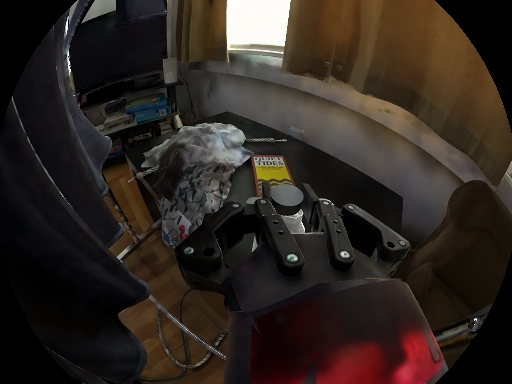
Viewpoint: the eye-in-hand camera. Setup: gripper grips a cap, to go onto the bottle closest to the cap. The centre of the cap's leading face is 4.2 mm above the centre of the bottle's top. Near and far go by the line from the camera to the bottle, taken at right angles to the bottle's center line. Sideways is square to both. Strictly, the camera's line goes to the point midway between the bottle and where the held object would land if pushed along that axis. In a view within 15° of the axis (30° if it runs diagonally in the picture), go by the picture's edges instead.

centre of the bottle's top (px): [291, 208]
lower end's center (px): [285, 204]
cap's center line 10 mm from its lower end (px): [286, 196]
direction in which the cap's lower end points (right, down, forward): [-0.03, 0.77, 0.64]
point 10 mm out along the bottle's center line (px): [294, 201]
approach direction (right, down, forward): [-0.09, 0.71, 0.69]
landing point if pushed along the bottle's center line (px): [284, 207]
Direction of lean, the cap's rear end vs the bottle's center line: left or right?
left
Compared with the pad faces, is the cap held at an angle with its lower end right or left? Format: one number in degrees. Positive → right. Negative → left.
0
